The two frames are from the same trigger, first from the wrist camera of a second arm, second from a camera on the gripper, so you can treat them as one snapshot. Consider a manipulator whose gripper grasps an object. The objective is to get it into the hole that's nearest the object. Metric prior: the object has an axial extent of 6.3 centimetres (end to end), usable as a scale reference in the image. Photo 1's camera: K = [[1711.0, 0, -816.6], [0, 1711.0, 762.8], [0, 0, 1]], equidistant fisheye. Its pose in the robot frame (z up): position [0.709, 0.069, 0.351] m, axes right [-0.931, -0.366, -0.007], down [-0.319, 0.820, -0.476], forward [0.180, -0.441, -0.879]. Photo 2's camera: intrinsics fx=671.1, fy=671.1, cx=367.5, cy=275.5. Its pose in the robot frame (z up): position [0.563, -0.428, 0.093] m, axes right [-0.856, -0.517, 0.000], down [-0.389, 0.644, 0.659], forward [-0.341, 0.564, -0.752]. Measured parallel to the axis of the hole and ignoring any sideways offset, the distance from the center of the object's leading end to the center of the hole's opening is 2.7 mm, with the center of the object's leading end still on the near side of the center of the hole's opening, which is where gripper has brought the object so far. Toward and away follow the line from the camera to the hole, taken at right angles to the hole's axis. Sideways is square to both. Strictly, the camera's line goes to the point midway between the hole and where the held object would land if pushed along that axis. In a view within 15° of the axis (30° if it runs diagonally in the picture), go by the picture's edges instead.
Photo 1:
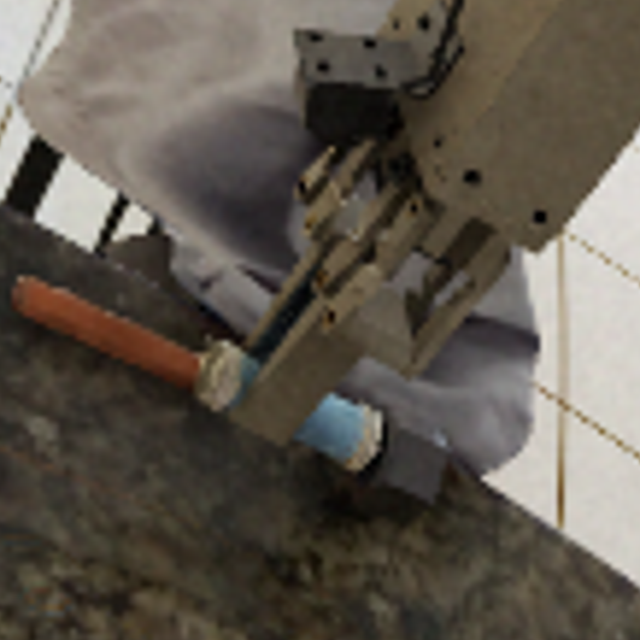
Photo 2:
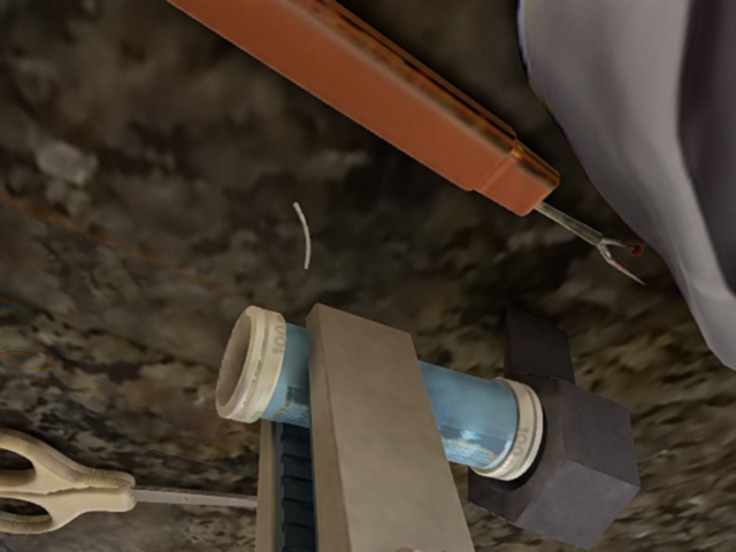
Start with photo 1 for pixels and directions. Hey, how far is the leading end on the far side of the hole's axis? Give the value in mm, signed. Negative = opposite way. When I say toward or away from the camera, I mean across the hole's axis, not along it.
2.4
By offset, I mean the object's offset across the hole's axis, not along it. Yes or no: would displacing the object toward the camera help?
Yes
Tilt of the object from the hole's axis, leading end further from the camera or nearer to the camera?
Further
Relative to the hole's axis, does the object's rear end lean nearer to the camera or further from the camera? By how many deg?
Nearer, 5.9°
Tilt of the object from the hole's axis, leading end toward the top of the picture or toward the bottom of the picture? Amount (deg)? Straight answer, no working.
Down, 1.1°
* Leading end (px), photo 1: [364, 441]
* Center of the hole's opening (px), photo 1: [371, 453]
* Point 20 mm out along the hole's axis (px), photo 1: [319, 430]
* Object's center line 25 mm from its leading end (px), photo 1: [303, 412]
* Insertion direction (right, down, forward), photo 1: [0.93, 0.32, -0.18]
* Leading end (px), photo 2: [512, 431]
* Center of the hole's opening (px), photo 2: [511, 441]
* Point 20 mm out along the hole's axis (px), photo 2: [434, 412]
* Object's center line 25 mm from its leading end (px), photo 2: [408, 405]
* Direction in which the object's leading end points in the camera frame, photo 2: [0.89, 0.29, 0.36]
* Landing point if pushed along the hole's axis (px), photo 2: [522, 435]
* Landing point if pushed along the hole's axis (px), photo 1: [371, 444]
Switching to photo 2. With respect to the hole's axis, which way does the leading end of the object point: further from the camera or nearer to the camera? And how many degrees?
Further, 0.5°
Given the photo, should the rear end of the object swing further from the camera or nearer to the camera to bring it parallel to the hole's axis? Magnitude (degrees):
Further, 0.5°
